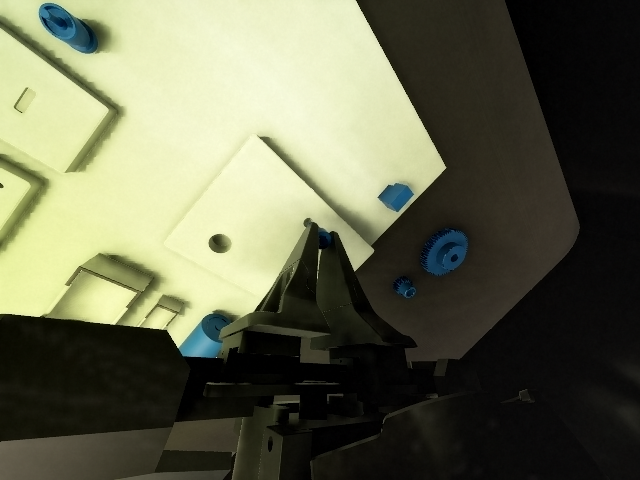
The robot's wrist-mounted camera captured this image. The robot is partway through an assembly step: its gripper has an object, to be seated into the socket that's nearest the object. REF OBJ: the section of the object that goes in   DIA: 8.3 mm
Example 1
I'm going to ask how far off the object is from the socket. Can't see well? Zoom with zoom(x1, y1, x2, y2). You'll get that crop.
zoom(260, 200, 360, 300)
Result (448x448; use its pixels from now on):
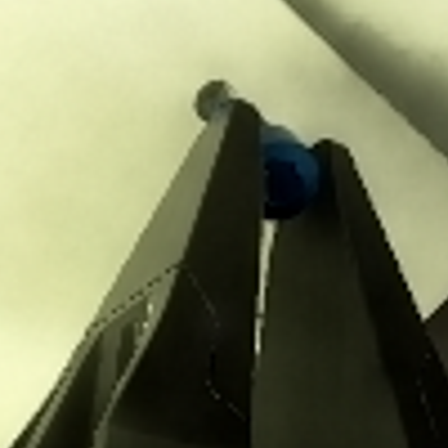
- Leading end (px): (233, 120)
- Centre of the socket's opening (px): (218, 103)
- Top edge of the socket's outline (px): (217, 80)
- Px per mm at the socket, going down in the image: 4.9
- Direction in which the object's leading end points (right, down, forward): [-0.26, -0.38, 0.89]
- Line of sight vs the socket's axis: 22.8°
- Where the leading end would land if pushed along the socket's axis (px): (208, 85)
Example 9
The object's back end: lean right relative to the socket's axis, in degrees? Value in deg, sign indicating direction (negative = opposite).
-1.0
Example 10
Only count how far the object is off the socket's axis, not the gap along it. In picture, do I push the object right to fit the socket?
Yes
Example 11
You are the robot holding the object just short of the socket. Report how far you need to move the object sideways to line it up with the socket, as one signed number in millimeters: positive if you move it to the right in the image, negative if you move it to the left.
+1.9 mm
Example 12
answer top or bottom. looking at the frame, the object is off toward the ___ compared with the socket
top
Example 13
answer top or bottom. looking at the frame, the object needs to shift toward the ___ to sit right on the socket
bottom
